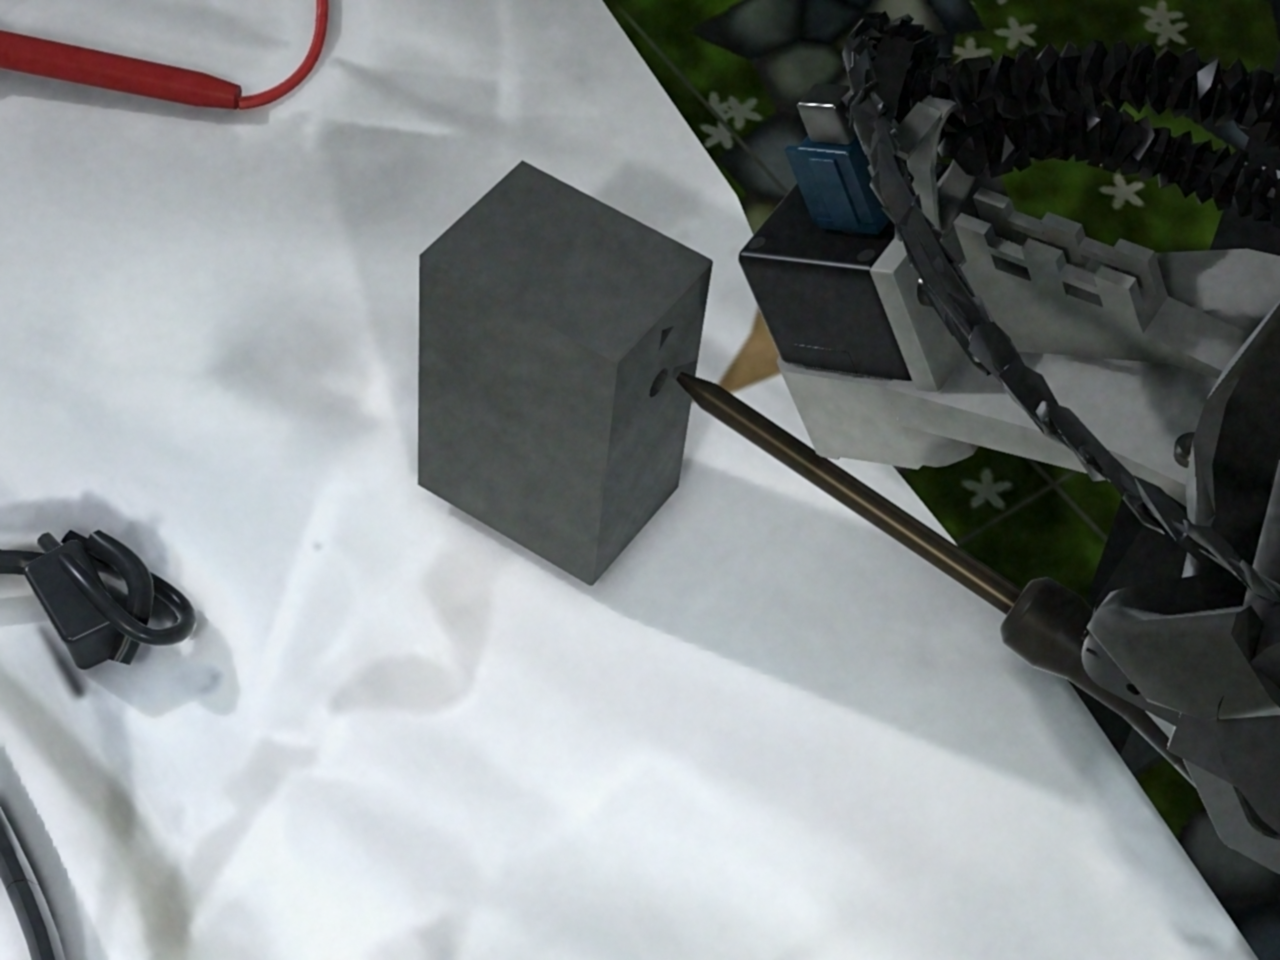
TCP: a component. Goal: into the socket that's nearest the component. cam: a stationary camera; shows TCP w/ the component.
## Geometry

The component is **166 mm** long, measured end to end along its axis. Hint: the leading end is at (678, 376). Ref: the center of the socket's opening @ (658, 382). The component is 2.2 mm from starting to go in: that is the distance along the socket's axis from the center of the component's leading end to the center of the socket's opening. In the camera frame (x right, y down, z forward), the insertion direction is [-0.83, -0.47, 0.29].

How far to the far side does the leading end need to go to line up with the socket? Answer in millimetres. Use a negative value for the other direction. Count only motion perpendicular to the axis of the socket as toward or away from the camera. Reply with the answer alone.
-2.4

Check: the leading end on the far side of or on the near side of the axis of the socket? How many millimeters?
2.4 mm to the far side

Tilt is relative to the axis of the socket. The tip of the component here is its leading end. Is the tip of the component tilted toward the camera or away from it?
toward

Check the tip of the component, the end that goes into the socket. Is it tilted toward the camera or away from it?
Toward the camera

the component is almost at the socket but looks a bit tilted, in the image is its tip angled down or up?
its tip is angled up.
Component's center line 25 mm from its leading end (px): (784, 447)
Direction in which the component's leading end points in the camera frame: [-0.81, -0.56, 0.16]
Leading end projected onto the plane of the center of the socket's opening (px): (669, 370)
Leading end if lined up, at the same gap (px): (668, 387)
